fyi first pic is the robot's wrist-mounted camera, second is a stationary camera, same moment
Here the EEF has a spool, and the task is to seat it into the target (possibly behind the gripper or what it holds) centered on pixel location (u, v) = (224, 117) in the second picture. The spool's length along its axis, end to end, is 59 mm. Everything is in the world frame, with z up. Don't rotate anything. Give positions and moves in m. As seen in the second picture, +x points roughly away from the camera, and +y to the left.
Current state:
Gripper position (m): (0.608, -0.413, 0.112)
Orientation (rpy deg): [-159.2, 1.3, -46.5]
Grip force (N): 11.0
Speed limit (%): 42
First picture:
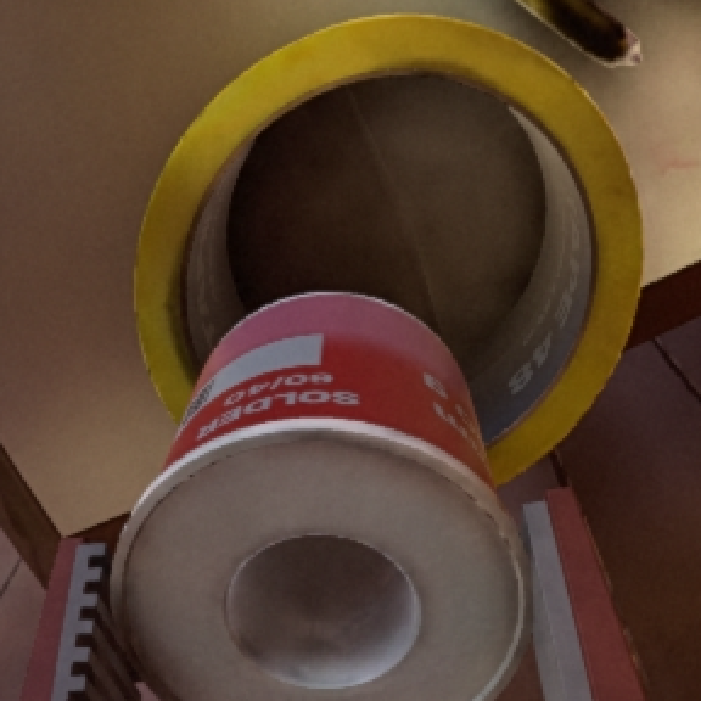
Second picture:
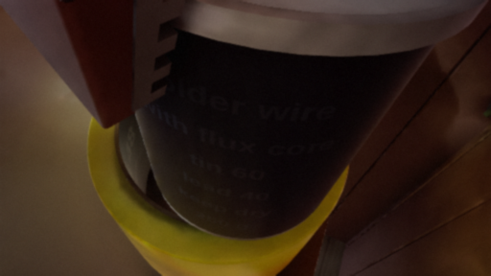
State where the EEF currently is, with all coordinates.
(0.608, -0.413, 0.112)
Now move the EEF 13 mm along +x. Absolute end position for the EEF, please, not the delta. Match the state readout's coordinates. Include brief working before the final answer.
Now at (0.608, -0.413, 0.112)
Move by (0.013, 0.000, 0.000)
x: 0.608 + 0.013 = 0.621
y: -0.413 + 0.000 = -0.413
z: 0.112 + 0.000 = 0.112
=> (0.621, -0.413, 0.112)
